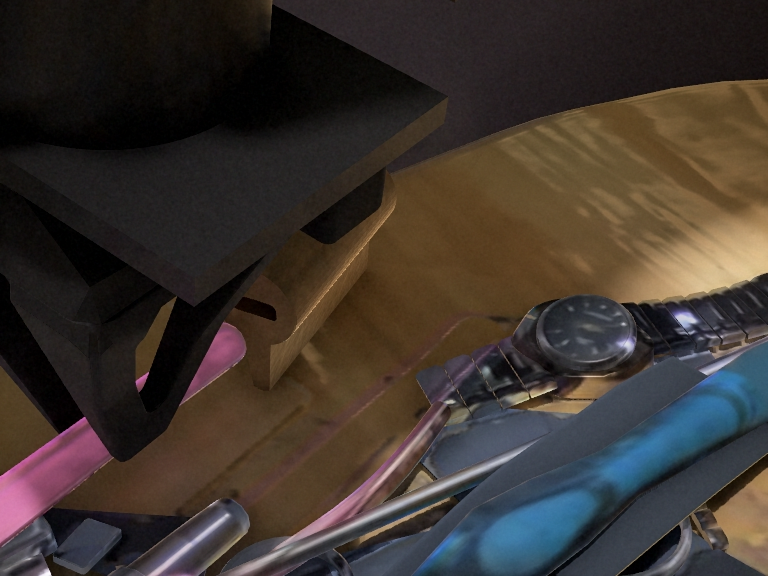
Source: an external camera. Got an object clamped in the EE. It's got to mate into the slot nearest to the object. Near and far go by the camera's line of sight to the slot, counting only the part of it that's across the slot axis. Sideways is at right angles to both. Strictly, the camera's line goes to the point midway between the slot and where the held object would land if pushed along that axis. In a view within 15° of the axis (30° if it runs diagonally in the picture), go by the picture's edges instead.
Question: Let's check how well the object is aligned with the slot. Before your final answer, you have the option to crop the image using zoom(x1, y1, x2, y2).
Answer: zoom(160, 270, 290, 400)
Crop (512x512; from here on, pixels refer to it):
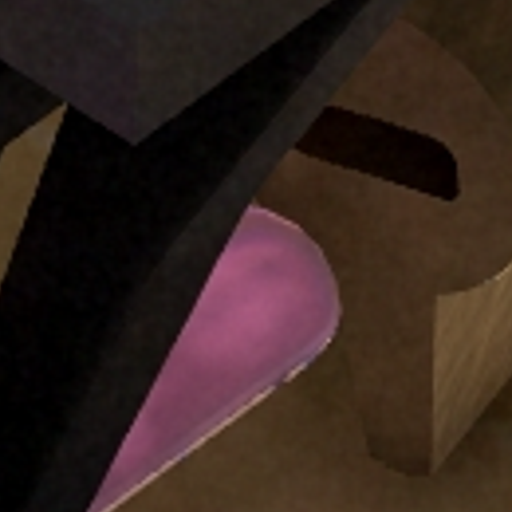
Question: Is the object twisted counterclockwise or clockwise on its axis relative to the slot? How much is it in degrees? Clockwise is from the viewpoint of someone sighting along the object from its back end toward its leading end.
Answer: Clockwise, 34 degrees
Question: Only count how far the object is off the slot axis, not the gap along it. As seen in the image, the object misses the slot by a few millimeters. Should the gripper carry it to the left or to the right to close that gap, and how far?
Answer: To the left, 1.6 mm
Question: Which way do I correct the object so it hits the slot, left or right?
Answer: left
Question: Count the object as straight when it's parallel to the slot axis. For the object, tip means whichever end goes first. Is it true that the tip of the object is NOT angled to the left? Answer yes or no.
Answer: yes
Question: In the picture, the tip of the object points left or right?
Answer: right
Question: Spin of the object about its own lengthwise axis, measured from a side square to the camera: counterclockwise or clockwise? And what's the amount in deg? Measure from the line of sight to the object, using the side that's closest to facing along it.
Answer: Counterclockwise, 8 degrees
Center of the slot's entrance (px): (367, 145)
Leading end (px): (311, 249)
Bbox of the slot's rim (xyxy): [276, 94, 460, 200]
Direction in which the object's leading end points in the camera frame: [0.60, -0.46, 0.65]
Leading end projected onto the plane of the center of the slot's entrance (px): (392, 155)
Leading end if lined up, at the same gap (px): (286, 239)
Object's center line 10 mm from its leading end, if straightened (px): (226, 349)
